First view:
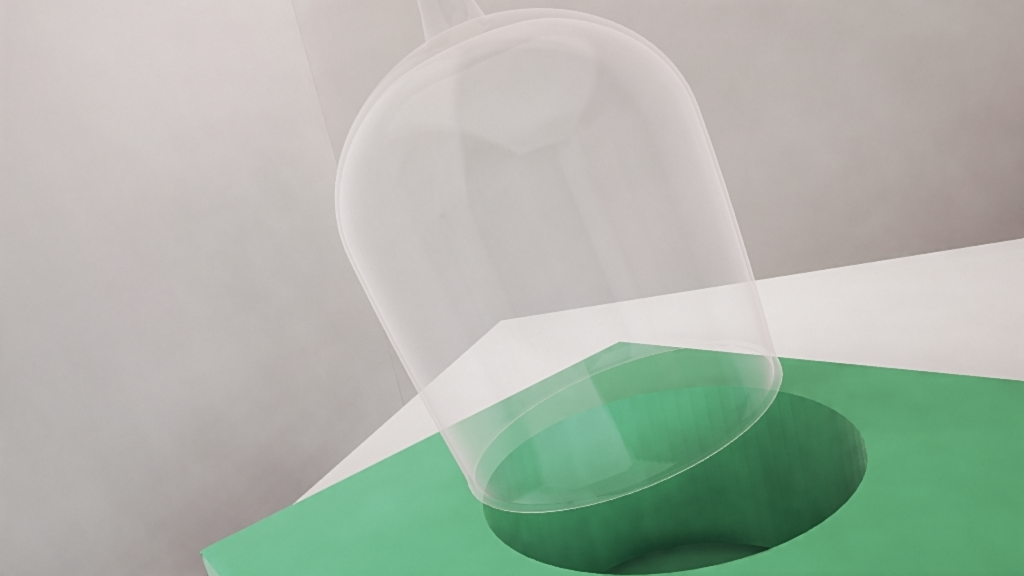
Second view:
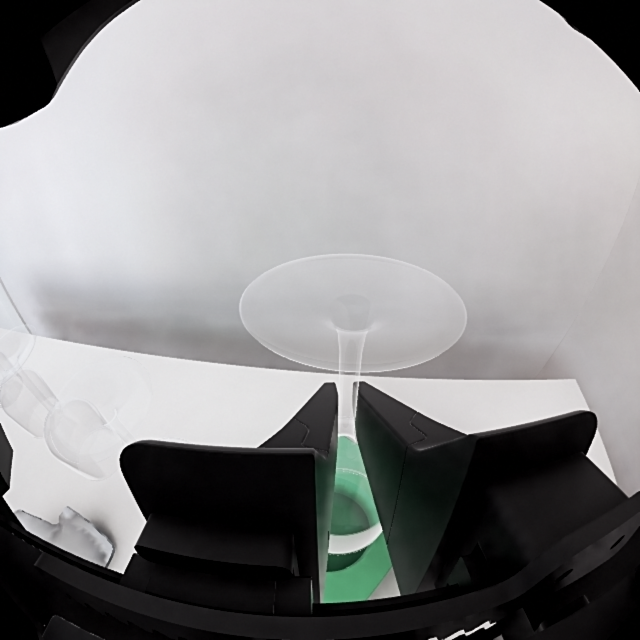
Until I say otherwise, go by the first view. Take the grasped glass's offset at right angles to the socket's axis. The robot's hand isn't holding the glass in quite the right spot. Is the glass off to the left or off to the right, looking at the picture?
It's off to the left.
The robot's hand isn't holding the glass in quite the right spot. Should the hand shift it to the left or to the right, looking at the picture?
It should shift it to the right.
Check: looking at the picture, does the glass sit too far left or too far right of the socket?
Too far left
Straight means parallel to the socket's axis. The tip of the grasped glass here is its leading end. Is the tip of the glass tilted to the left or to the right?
The tip is tilted to the right.
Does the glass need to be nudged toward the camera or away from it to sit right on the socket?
Toward it
